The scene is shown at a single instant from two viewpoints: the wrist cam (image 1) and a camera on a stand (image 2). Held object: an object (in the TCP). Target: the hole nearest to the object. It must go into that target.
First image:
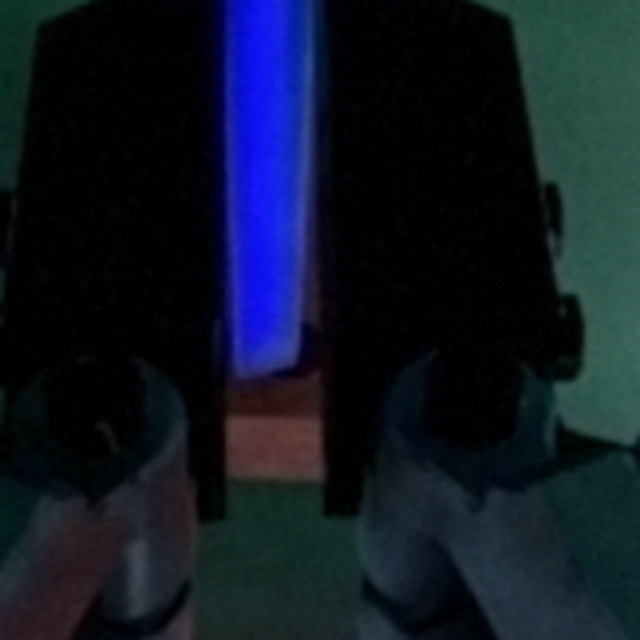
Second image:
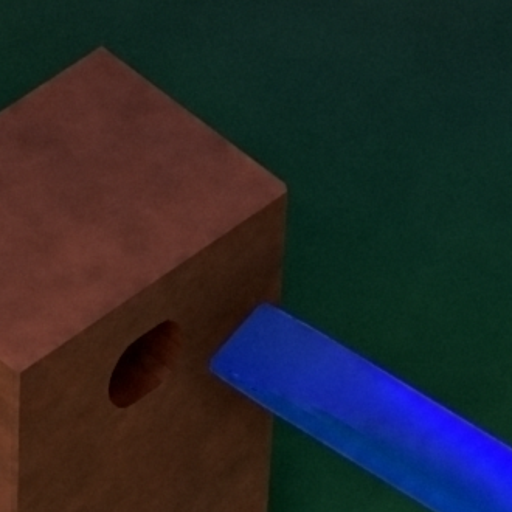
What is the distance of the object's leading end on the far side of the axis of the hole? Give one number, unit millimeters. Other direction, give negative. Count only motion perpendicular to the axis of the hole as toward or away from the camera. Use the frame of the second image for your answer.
-3

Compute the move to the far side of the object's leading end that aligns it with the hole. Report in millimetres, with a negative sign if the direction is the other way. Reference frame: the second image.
3

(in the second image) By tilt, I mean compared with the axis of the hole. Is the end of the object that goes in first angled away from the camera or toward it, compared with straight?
toward

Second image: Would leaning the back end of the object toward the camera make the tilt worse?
No

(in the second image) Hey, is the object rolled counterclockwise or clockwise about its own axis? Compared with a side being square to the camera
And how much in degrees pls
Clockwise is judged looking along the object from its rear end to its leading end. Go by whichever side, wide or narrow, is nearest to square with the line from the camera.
clockwise, 23°

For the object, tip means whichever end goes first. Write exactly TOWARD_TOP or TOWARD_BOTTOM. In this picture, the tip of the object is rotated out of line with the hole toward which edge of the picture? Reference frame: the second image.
TOWARD_BOTTOM

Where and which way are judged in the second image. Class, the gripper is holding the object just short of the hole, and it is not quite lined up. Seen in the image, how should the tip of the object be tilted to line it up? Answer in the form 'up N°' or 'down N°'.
up 6°
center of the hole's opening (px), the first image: [290, 349]
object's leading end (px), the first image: [266, 370]
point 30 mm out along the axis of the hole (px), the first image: [321, 254]
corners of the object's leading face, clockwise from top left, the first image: [235, 373], [295, 359], [297, 367], [237, 381]
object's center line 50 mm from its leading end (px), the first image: [267, 197]
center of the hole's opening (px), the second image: [146, 364]
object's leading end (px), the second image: [235, 334]
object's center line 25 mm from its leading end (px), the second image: [454, 468]
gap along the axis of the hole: 7 mm
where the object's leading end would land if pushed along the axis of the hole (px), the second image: [181, 293]
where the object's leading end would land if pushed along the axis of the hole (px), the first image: [260, 389]

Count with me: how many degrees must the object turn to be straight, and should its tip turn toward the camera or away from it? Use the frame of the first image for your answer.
2 degrees, toward the camera.
